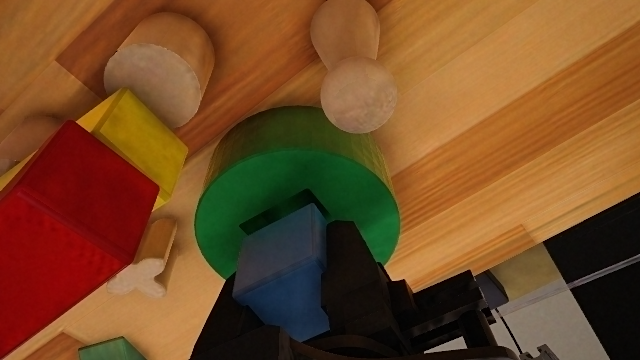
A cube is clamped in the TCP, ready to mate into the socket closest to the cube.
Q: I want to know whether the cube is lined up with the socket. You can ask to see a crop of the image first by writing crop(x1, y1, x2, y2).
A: crop(170, 90, 440, 360)
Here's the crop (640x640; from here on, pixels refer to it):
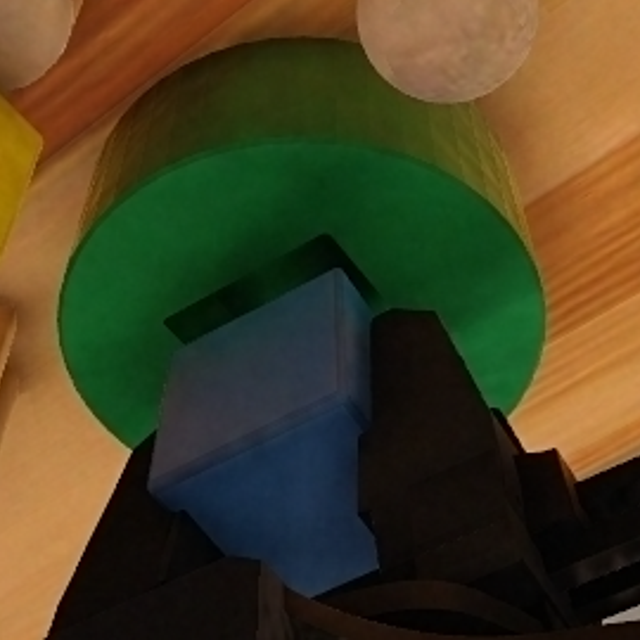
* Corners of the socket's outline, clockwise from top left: x=160, y=321, x=327, y=231, x=441, y=367, x=283, y=442
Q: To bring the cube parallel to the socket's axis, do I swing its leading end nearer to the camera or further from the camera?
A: Nearer
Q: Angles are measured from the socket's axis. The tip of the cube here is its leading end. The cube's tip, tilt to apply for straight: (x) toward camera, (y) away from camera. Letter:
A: x
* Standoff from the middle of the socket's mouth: 14 mm
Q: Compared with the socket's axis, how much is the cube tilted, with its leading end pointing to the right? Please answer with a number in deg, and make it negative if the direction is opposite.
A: 0
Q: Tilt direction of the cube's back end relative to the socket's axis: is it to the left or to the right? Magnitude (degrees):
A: 0 degrees
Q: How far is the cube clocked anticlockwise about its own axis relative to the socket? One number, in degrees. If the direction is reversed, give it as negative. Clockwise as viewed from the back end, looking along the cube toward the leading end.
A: -3
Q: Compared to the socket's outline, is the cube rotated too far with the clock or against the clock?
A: with
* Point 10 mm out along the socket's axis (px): x=303, y=389
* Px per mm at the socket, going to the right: 6.3
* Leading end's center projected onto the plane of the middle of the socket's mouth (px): x=309, y=316
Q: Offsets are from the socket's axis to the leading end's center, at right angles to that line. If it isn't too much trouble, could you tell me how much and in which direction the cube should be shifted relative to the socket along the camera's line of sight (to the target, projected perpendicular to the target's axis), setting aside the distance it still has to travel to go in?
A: 6 mm away from the camera
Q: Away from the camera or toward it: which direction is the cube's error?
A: Toward the camera.
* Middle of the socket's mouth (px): x=303, y=344
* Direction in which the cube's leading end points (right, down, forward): [-0.04, -0.50, 0.87]
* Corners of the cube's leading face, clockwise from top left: x=167, y=350, x=339, y=261, x=443, y=409, x=281, y=486
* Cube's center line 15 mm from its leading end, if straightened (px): x=308, y=458
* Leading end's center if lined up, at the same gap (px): x=303, y=408
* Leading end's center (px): x=308, y=380
